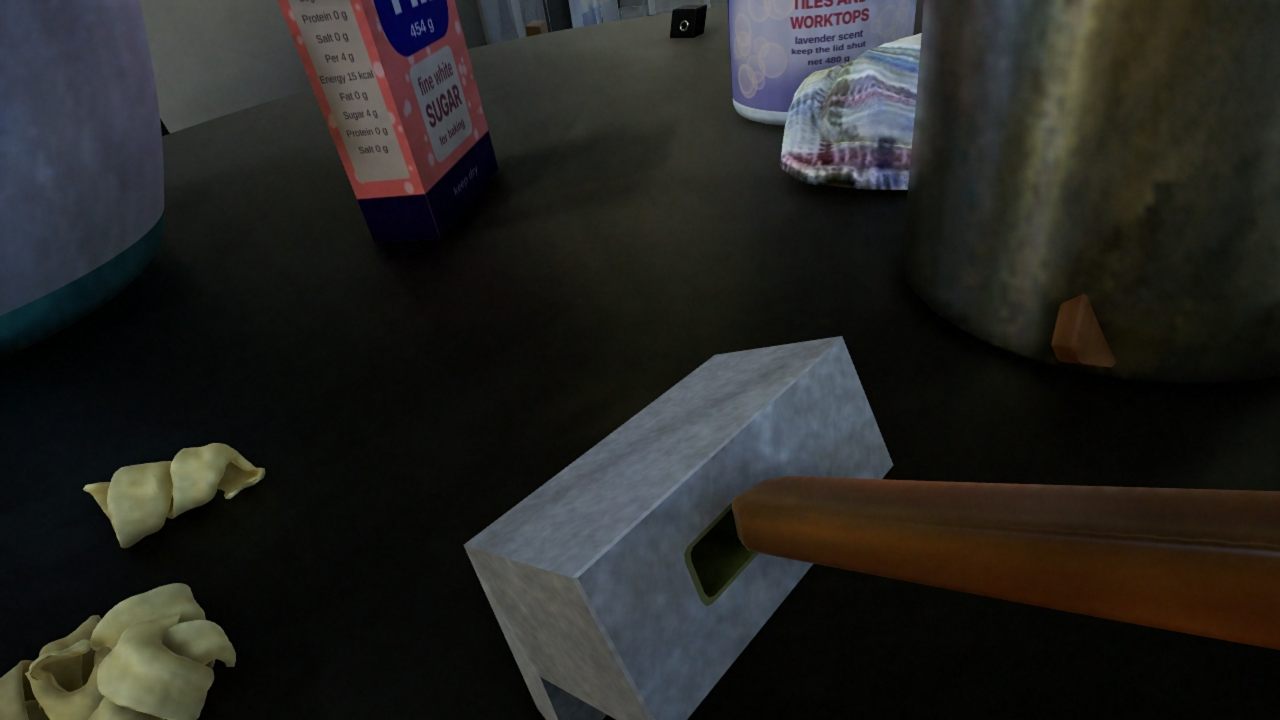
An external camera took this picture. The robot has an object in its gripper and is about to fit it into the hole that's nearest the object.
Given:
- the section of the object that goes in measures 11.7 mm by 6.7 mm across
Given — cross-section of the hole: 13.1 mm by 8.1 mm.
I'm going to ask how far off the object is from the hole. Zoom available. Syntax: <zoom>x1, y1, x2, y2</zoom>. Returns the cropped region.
<zoom>480, 190, 1010, 720</zoom>
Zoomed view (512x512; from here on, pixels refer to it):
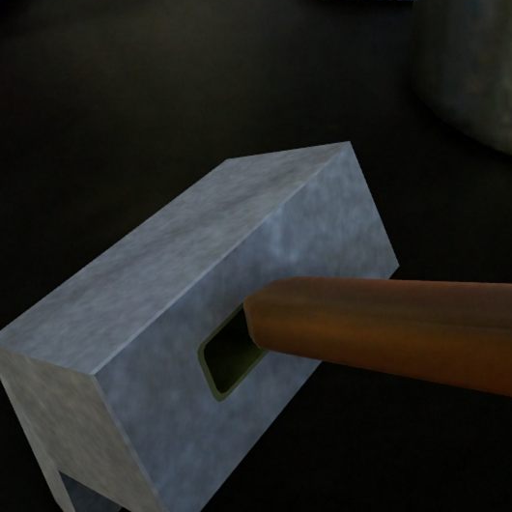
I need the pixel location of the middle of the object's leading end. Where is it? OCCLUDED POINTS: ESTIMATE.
[260, 308]
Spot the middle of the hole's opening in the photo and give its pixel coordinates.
[237, 346]
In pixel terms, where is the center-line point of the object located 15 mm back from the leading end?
[353, 320]
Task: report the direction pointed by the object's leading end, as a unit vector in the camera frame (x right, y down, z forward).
[-0.62, 0.08, 0.78]
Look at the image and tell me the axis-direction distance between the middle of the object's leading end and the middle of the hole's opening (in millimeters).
6.1
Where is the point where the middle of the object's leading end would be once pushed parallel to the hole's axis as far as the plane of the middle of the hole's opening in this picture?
[229, 305]
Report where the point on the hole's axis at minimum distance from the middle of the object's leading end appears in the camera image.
[268, 351]
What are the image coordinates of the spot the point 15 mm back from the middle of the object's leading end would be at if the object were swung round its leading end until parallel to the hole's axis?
[352, 318]
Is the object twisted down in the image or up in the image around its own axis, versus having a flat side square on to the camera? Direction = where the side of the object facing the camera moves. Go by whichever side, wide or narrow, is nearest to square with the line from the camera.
Down
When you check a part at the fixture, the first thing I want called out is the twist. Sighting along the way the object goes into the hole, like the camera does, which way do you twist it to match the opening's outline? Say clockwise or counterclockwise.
counterclockwise
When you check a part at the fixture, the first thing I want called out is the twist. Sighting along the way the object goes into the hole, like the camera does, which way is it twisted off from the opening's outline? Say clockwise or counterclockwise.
clockwise
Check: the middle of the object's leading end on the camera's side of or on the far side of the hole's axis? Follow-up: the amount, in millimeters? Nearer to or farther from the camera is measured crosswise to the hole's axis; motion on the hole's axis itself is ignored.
2.5 mm to the camera's side
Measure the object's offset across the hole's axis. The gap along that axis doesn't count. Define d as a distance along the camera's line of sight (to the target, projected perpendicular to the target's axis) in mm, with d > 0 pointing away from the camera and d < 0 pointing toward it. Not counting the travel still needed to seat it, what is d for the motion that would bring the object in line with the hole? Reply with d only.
2.5
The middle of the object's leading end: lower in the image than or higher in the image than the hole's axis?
Higher
